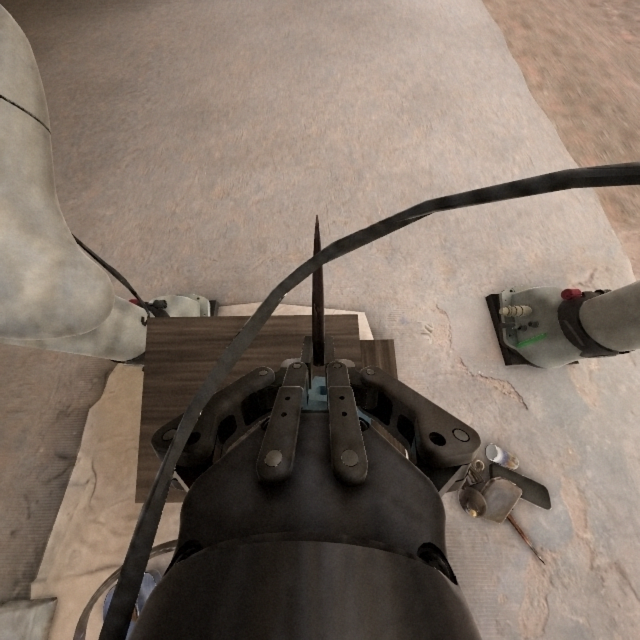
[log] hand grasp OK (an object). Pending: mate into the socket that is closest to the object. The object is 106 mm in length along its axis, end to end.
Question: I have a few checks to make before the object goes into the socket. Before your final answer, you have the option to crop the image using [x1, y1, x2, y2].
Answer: [230, 290, 380, 440]
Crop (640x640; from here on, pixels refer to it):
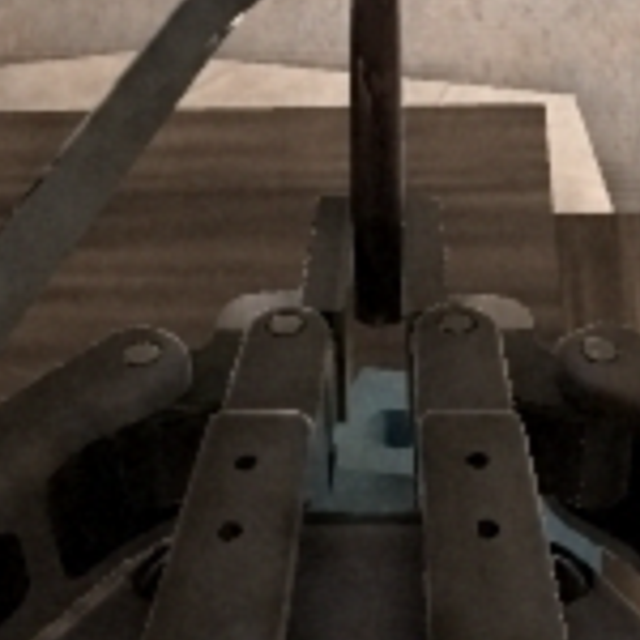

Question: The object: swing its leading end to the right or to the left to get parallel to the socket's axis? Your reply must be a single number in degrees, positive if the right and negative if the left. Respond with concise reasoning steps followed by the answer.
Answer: Leading end at (379, 309)
50 mm back along its center line: (376, 66)
If it were straight, that would be at (373, 43)
The difference has a component of 3.7 px to the right
At about 5.91 px/mm, that's 3.7 / 5.91 = 0.6 mm
Its back end leans asin(0.6 / 50) = 1° that way, so its leading end points to the left
So: +1

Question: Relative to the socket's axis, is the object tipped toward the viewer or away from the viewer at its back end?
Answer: Toward
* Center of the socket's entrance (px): (400, 427)
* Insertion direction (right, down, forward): [0.02, 0.98, 0.19]
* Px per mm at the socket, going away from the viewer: 2.6
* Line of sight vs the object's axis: 50°
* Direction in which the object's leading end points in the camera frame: [0.01, 0.88, 0.47]
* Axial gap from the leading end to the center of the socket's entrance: 26.9 mm
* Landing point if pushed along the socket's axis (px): (382, 441)
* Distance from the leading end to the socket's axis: 6.3 mm
